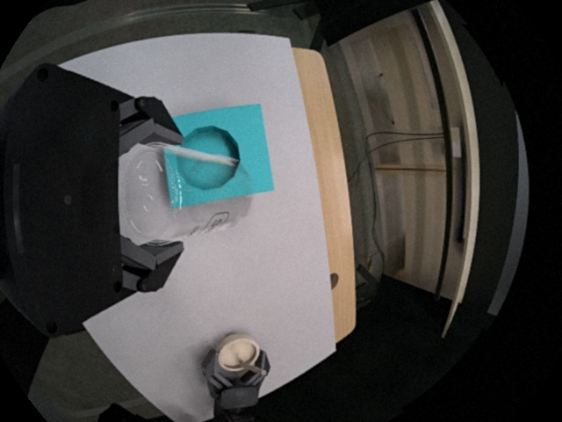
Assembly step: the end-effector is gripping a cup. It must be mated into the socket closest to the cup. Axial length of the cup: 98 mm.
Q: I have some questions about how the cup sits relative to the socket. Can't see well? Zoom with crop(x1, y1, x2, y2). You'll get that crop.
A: crop(120, 70, 380, 330)
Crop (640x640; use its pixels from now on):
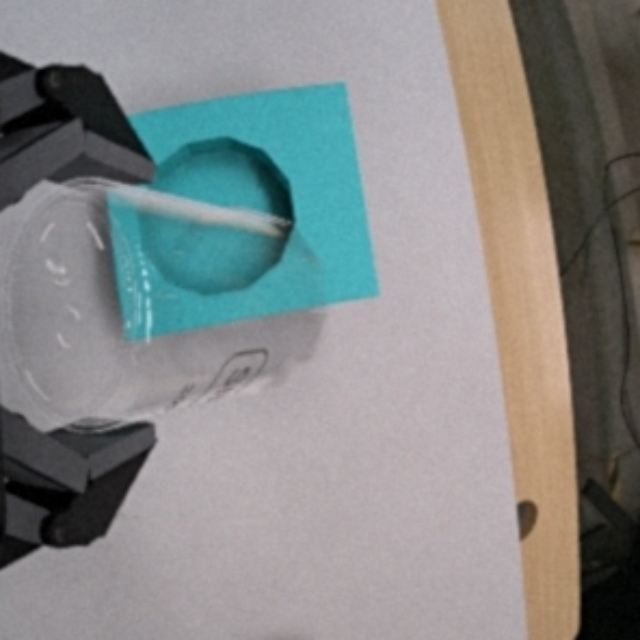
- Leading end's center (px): (247, 302)
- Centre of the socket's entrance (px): (214, 214)
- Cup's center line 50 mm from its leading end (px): (168, 303)
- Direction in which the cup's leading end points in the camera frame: [0.30, -0.08, 0.95]
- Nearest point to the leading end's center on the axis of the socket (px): (208, 203)
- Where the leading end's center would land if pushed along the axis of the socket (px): (249, 303)
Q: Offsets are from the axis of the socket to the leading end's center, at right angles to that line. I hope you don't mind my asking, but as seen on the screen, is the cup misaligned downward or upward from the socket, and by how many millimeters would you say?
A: Downward, 42.1 mm
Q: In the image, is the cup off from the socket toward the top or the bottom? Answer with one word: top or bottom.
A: bottom
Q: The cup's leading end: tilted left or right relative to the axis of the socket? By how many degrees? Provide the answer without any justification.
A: Right, 30.8°
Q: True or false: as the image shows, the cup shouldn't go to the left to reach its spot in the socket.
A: False
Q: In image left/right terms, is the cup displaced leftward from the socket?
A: No
